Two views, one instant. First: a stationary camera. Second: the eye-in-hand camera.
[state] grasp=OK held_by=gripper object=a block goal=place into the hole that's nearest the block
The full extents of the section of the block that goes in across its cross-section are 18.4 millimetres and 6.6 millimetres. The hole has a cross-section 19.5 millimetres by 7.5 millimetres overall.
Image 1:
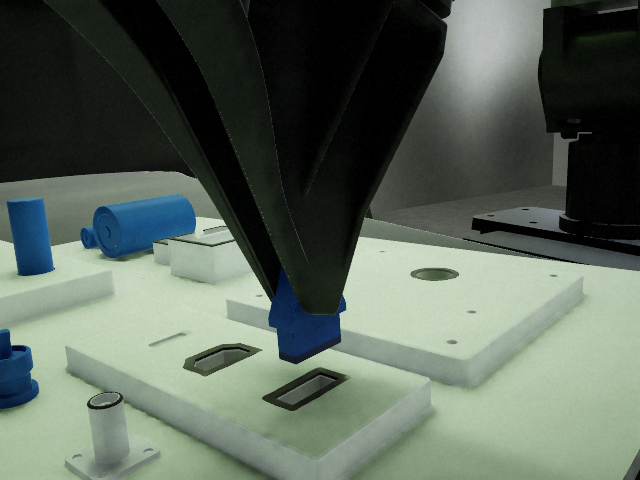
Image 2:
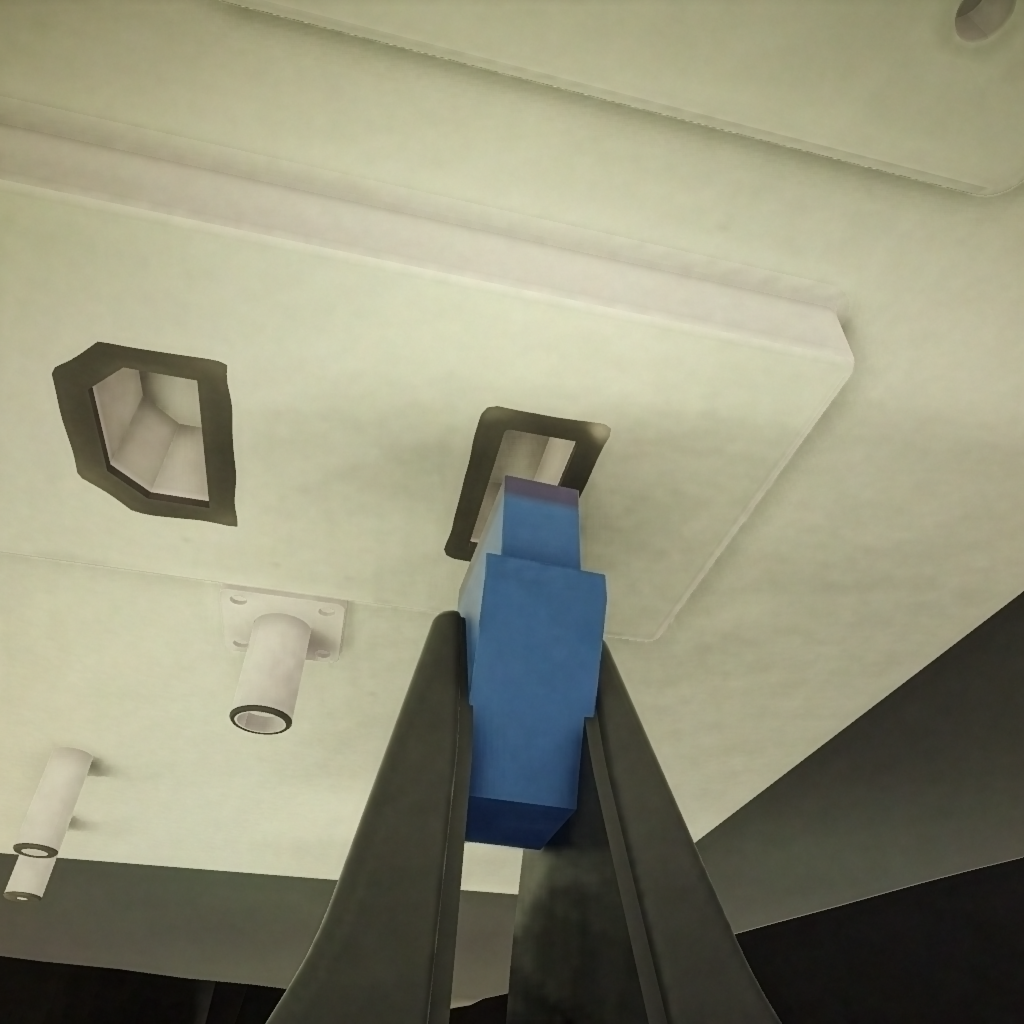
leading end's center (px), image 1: (311, 350)
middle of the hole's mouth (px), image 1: (307, 387)
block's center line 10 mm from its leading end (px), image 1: (308, 316)
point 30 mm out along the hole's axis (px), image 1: (300, 283)
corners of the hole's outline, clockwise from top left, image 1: (272, 397), (319, 371), (339, 378), (292, 405)
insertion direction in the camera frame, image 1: [0.05, 0.98, 0.21]
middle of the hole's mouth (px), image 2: (518, 499)
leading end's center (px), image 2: (513, 544)
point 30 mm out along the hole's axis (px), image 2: (515, 778)
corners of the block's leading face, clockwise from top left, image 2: (505, 474), (579, 489), (520, 601), (458, 590)
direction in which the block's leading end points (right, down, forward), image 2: [0.03, -0.77, 0.64]
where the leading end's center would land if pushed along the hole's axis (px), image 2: (515, 472)
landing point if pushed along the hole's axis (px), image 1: (312, 381)

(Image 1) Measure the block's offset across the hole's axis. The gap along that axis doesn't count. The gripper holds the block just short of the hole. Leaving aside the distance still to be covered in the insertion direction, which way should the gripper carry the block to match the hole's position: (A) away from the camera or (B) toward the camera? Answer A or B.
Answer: B

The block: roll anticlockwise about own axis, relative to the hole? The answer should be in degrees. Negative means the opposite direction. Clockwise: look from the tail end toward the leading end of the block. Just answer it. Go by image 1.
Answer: -2

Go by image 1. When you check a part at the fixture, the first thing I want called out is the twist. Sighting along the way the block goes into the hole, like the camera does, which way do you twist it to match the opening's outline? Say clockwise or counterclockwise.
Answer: counterclockwise

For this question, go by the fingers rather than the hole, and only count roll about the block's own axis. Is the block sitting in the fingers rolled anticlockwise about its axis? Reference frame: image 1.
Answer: no

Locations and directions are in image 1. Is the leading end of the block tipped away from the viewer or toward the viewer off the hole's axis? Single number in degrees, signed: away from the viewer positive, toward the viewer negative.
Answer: 0

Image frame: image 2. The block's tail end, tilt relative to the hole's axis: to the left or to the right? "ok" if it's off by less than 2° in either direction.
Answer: ok
